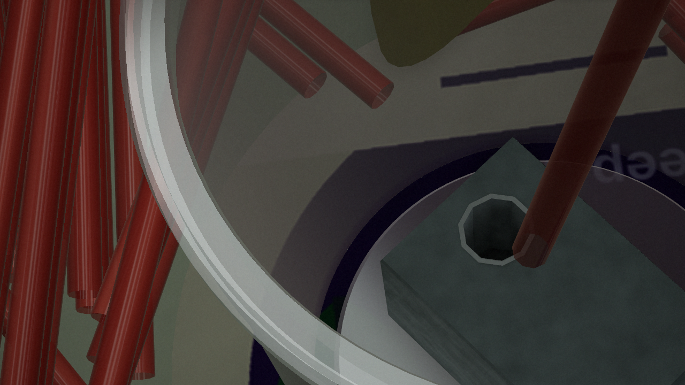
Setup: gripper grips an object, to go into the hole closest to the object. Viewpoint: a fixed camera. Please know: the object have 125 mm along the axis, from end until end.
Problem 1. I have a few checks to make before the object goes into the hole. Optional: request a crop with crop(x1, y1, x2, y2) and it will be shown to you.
crop(450, 150, 660, 360)
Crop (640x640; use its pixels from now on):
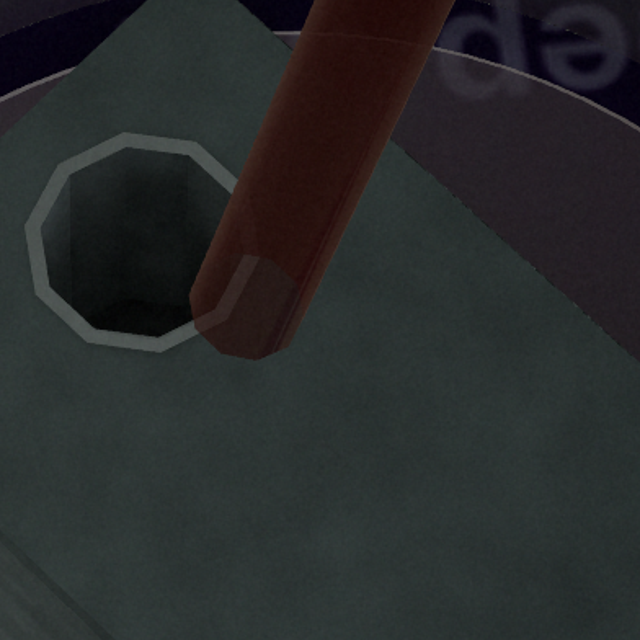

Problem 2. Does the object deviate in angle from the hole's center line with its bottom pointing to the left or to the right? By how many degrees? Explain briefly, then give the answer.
Bottom at (246, 306)
30 mm back along its center line: (363, 46)
If it were straight, that would be at (261, 74)
The difference has a component of 101.8 px to the right
At about 23.29 px/mm, that's 101.8 / 23.29 = 4.4 mm
Its top leans asin(4.4 / 30) = 8° that way, so its bottom points to the left
=> Left, 8°

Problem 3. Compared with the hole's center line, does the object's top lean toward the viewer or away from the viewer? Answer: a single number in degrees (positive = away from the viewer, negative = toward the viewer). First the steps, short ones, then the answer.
If it were straight, the object would be seen about 20° from end-on
It's seen about 24° from end-on
Its top leans 24 - 20 = 4° away from the viewer, so its bottom points toward the viewer
=> 4

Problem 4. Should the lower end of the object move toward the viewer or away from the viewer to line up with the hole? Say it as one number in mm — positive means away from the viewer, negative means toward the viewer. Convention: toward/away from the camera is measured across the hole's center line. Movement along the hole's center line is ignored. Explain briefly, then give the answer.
Bottom at (246, 306), hole at (142, 241)
Gap along the axis ≈ 1.8 mm
Pushed straight in, it lands at (245, 318)
Its miss has a component of 73.1 px toward the viewer
Scale that way ≈ 19.53 px/mm
Offset = 73.1 / 19.53 = 3.7 mm
=> 3.7

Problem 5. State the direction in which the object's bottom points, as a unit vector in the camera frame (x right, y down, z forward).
[-0.08, 0.40, 0.91]

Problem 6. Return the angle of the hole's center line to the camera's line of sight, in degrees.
20°

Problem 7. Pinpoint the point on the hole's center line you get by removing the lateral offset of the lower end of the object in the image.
(142, 228)
